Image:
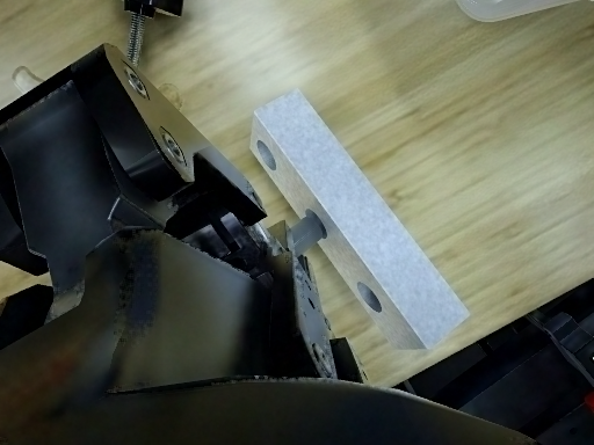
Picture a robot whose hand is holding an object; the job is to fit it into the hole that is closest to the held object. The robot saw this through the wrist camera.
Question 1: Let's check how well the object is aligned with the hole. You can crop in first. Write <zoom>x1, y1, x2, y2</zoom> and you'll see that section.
<zoom>250, 180, 370, 300</zoom>
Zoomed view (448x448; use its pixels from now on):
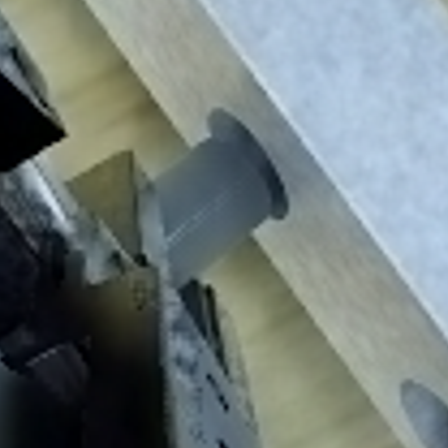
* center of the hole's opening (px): [247, 164]
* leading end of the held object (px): [236, 178]
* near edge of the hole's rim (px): [266, 152]
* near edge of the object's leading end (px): [257, 163]
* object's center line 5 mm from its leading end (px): [204, 204]
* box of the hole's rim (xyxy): [208, 108, 288, 220]
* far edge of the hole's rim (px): [230, 176]
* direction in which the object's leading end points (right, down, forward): [0.70, -0.55, 0.46]
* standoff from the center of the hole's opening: 2.1 mm
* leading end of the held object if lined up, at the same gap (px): [232, 174]
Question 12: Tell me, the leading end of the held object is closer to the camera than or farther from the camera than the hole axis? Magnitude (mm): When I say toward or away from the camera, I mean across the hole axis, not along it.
0.6 mm closer
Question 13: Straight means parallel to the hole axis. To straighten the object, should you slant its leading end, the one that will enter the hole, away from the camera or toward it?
toward
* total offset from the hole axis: 0.8 mm
